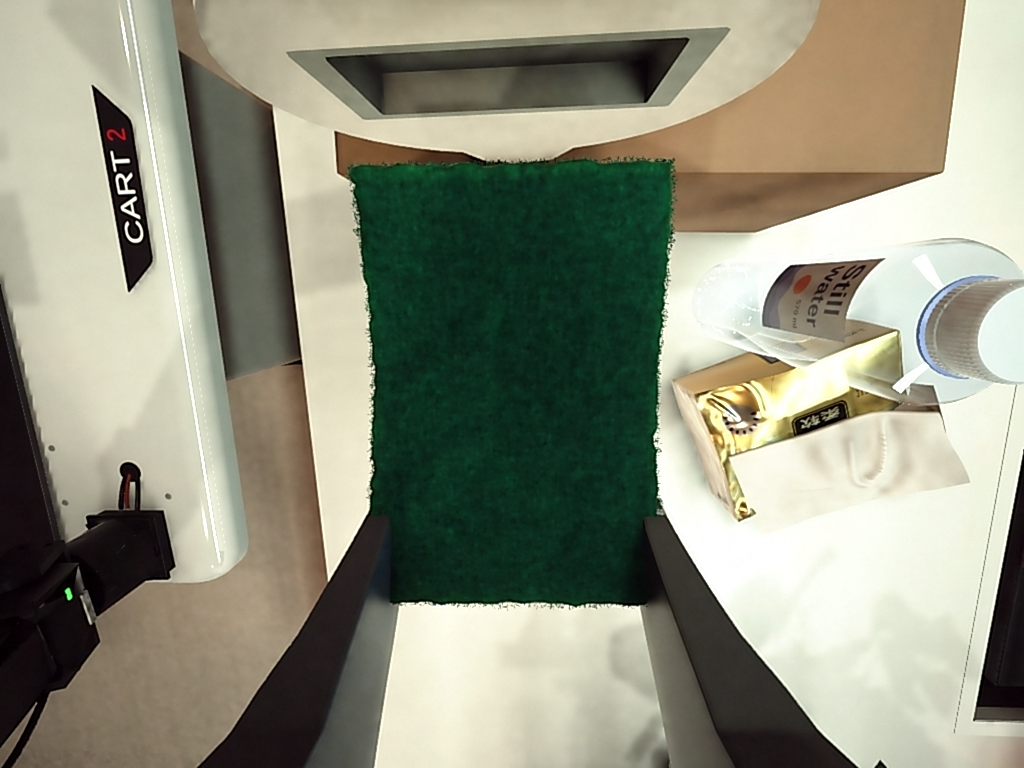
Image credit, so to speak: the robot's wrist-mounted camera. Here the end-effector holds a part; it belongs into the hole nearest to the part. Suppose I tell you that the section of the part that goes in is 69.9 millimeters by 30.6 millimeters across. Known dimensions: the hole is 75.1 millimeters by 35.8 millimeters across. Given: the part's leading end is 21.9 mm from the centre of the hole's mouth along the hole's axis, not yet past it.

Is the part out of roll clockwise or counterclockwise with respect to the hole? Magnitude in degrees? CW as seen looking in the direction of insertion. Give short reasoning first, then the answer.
Across its leading end, its midline runs from (367, 178) to (658, 172)
Matched to the hole, that would run from (368, 179) to (658, 171)
So it's rolled about 1° clockwise
Answer: 1 degree clockwise

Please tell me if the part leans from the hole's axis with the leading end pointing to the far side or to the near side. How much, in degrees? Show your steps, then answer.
If it were straight, the part would be seen about 78° from end-on
It's seen about 75° from end-on
Its back end leans 78 - 75 = 3° to the near side, so its leading end points to the far side
Answer: 3 degrees to the far side

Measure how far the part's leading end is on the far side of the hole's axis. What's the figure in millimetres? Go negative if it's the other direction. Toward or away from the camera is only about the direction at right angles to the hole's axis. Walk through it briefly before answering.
Leading end at (511, 175), hole at (508, 82)
Gap along the axis ≈ 21.9 mm
Pushed straight in, it lands at (508, 73)
Its miss has a component of 9.6 px to the near side
Scale that way ≈ 1.79 px/mm
Offset = 9.6 / 1.79 = 5.4 mm
Answer: -5.4

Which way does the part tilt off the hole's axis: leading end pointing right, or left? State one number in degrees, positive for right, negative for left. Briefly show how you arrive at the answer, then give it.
Leading end at (511, 175)
50 mm back along its center line: (513, 384)
If it were straight, that would be at (516, 382)
The difference has a component of 2.8 px left
At about 3.93 px/mm, that's 2.8 / 3.93 = 0.7 mm
Its back end leans asin(0.7 / 50) = 1° that way, so its leading end points right
Answer: +1

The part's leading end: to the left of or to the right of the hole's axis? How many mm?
0.1 mm right
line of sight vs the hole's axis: 70 degrees
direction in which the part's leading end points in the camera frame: [-0.01, -0.99, -0.14]
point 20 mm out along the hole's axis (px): (510, 172)
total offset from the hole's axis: 5.4 mm
